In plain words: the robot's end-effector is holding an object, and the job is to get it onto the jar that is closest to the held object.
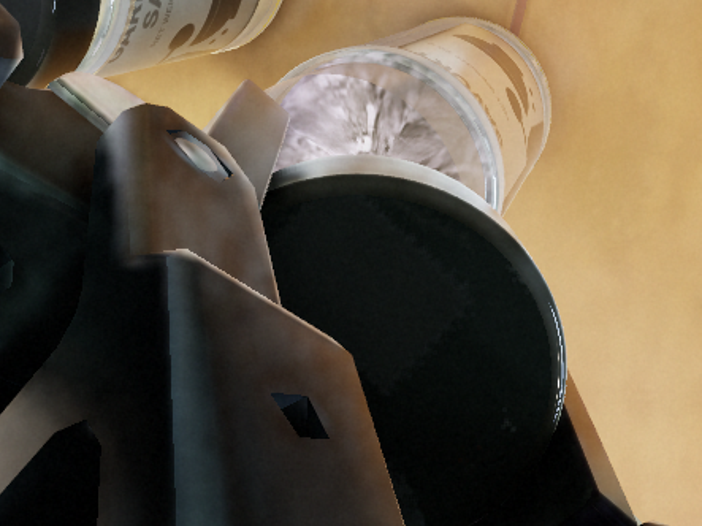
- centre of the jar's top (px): [361, 191]
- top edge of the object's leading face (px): [356, 153]
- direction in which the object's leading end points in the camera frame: [-0.01, -0.35, 0.94]
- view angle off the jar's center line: 24°

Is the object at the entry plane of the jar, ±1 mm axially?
no
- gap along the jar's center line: 37.7 mm
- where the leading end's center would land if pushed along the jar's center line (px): [432, 244]
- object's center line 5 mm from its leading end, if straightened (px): [342, 360]

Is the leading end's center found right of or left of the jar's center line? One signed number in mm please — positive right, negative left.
12.0

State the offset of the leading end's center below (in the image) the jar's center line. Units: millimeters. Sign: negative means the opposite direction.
7.7

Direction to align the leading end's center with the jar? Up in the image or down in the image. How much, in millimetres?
7.7 mm up
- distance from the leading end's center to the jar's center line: 14.3 mm
